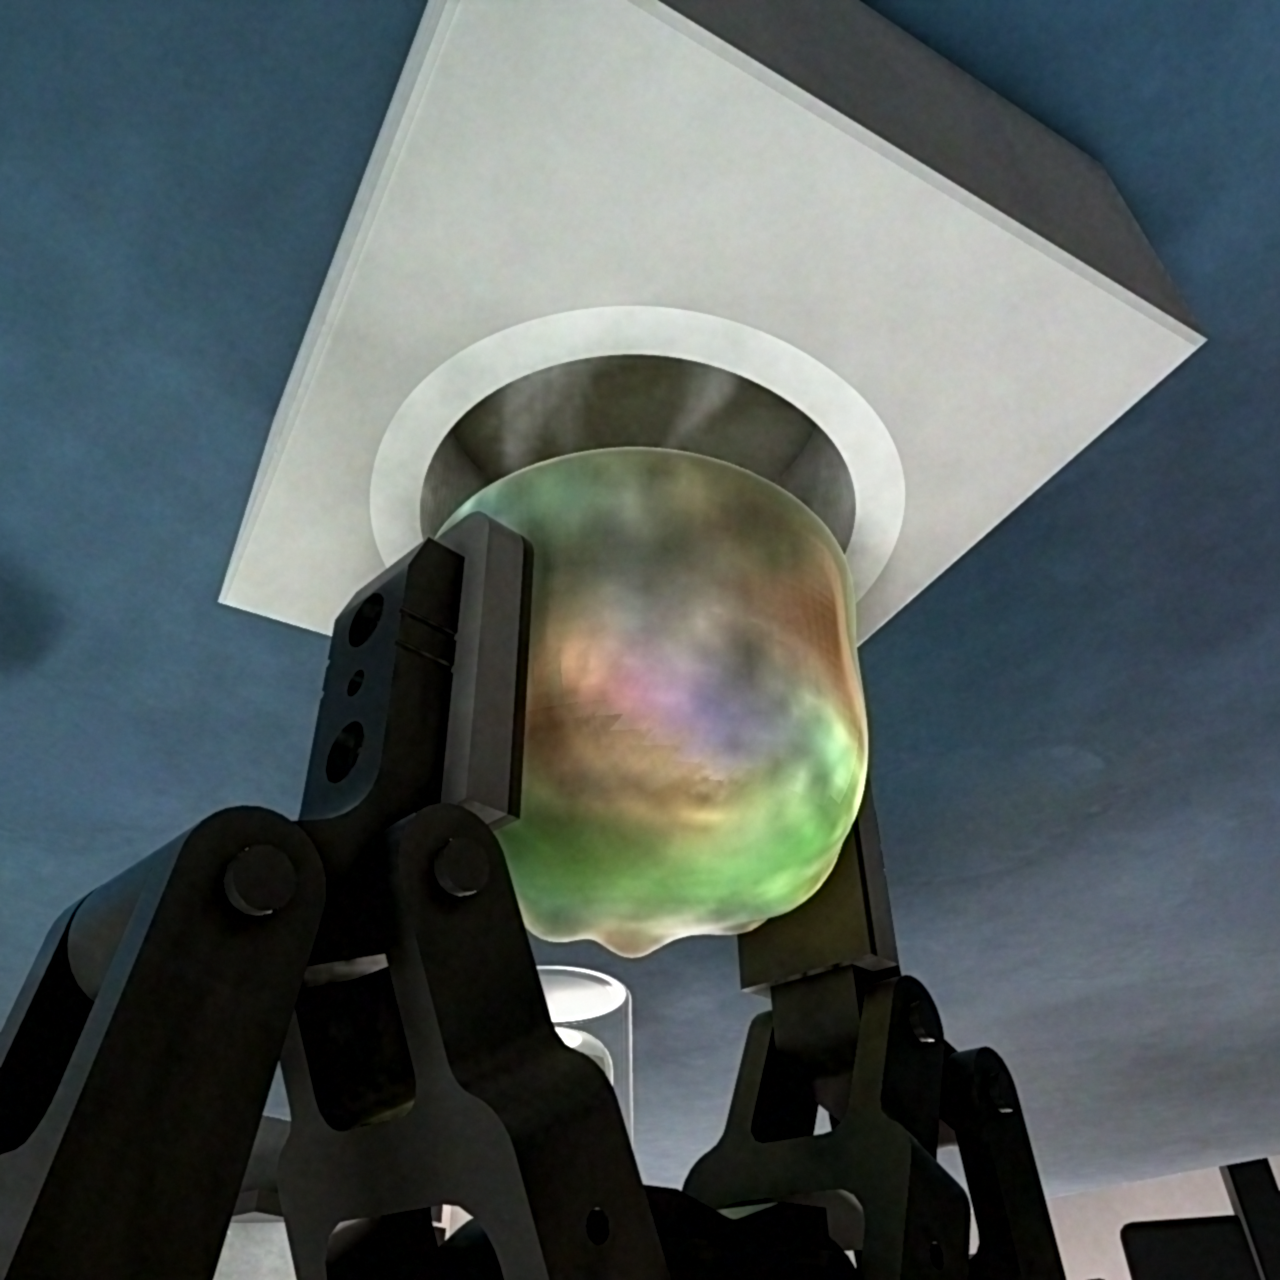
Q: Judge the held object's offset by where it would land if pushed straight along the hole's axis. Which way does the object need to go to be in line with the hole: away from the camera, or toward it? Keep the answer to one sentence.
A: It needs to go toward the camera.

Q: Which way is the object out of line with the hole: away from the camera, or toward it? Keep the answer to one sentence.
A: It is out of line away from the camera.

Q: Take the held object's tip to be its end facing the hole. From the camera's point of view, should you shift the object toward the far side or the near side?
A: The near side

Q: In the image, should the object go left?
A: No

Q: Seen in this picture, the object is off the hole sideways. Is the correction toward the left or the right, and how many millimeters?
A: Toward the right, 1 mm

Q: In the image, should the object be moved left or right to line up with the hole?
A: Right

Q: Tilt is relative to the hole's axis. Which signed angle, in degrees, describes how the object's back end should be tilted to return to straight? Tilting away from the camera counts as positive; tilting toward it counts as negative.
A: -4°

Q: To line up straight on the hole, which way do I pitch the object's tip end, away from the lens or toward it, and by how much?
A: Away from the lens, 4°

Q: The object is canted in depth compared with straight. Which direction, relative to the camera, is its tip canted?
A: Toward the camera
